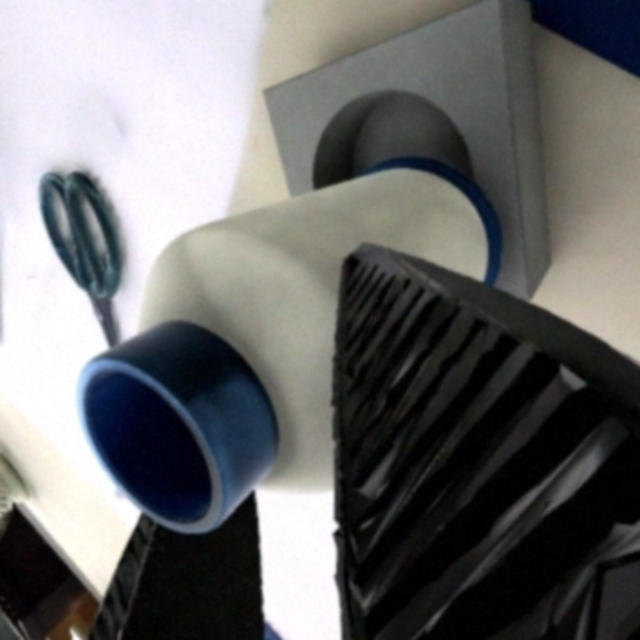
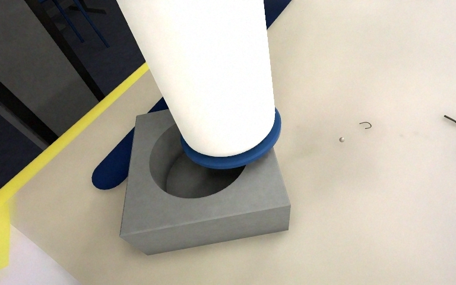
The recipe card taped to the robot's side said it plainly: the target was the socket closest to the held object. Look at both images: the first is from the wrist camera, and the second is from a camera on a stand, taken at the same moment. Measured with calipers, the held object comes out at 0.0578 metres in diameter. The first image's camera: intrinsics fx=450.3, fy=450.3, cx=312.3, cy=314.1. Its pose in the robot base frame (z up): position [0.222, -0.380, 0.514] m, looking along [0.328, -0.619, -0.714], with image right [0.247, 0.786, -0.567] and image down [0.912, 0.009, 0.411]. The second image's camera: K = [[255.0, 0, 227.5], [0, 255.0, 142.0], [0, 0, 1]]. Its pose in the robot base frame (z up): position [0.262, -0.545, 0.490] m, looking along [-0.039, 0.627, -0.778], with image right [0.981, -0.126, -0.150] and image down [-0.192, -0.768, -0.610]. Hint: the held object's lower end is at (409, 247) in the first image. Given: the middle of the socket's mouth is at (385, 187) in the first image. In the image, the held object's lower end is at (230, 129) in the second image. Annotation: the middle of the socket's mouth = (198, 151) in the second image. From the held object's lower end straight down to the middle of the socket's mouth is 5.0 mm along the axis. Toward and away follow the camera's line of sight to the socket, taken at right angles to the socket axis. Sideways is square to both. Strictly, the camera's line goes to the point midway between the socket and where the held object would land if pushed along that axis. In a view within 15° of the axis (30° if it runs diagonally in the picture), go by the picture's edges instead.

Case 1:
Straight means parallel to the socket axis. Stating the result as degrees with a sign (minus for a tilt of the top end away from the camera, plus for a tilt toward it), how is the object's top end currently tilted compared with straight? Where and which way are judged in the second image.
-6°
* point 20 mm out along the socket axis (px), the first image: (355, 200)

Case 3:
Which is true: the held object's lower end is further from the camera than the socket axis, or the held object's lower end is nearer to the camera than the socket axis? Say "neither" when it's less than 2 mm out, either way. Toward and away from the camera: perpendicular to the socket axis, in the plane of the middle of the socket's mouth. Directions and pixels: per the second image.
further

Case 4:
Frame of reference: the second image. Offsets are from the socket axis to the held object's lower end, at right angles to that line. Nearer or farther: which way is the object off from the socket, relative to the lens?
Farther
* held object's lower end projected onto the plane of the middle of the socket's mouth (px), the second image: (231, 134)
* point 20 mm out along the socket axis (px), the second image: (189, 128)

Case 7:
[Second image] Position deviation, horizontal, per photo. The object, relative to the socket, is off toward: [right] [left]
Right

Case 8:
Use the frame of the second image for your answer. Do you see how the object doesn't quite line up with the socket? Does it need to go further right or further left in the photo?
It needs to go further left.
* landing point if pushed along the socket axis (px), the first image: (416, 243)
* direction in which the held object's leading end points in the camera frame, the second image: [0.21, 0.68, 0.71]

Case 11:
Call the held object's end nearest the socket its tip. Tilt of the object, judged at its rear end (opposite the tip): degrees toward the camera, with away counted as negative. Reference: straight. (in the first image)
6°

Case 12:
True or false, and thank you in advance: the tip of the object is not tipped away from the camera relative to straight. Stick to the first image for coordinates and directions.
False
